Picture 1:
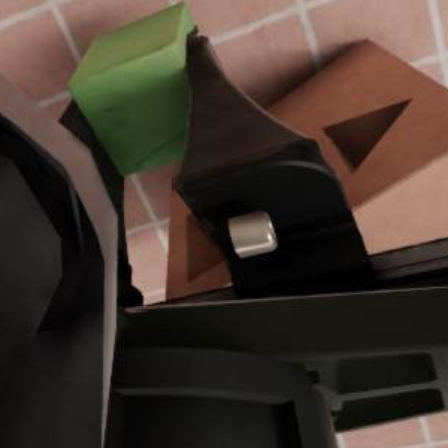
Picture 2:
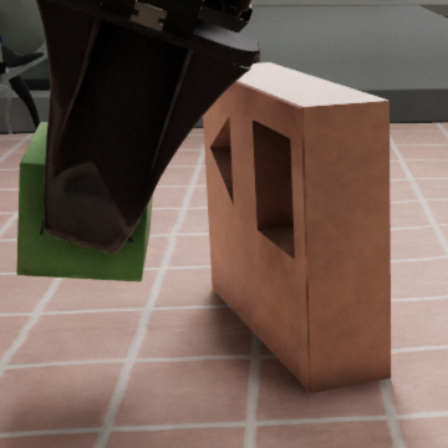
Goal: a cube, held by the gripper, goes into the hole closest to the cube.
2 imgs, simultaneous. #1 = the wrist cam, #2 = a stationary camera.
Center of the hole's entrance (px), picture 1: (226, 220)
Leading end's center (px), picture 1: (175, 130)
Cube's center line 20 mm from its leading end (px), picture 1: (149, 81)
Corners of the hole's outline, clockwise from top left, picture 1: (186, 216), (260, 165), (280, 226), (186, 284)
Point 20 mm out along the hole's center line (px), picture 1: (188, 180)
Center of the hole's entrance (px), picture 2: (272, 187)
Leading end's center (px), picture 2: (150, 205)
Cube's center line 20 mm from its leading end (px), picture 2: (79, 198)
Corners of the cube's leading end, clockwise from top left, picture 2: (158, 131), (150, 232), (141, 282), (150, 173)
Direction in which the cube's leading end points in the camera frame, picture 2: [0.98, 0.09, 0.20]
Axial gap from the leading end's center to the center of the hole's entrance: 36 mm
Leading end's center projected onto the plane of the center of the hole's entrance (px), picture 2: (265, 192)
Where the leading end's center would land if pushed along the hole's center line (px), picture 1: (243, 203)
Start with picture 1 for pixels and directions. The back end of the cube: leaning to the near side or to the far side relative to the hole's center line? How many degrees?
13° to the near side
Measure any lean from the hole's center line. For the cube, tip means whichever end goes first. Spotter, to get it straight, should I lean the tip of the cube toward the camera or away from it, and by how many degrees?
Toward the camera, 13°
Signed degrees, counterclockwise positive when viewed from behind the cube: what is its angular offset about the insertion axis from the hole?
-11
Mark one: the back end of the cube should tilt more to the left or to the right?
left
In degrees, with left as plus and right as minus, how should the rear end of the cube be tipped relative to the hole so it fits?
+12°
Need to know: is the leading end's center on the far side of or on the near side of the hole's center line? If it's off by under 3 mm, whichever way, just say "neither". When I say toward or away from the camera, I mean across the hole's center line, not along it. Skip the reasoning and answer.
neither
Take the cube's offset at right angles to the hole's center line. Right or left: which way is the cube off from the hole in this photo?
It's off to the right.
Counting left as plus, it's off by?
-8 mm
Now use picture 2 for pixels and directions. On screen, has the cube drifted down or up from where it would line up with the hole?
Down
